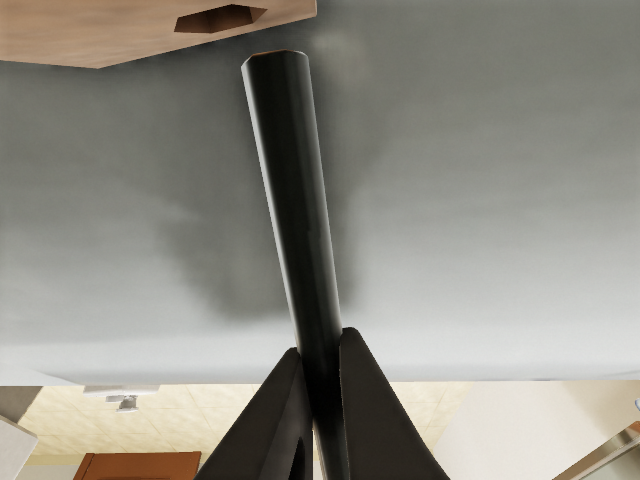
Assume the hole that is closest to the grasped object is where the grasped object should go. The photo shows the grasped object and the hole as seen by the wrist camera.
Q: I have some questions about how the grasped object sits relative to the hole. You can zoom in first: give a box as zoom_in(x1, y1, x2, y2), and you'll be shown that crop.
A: zoom_in(60, 0, 380, 320)
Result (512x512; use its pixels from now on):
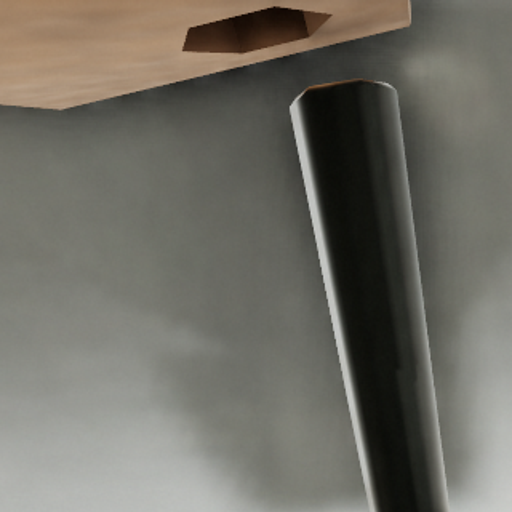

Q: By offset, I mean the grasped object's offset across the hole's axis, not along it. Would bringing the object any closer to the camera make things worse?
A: No

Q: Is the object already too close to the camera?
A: No

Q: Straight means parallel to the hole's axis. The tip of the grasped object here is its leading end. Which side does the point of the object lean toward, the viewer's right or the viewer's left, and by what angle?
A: The viewer's right, 4°

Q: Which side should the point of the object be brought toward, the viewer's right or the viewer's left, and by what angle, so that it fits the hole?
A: The viewer's left, 4°

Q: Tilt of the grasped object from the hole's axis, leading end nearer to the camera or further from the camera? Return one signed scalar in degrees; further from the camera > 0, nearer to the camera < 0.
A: 4
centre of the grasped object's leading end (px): (341, 90)
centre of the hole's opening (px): (256, 33)
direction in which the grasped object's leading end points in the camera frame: [-0.13, -0.92, -0.37]
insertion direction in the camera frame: [-0.19, -0.88, -0.44]
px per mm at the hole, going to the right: 14.3
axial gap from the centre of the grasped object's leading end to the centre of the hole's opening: 4 mm
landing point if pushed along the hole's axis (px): (328, 31)
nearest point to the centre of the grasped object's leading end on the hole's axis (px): (274, 97)
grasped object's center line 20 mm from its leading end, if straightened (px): (392, 318)
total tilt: 6 degrees
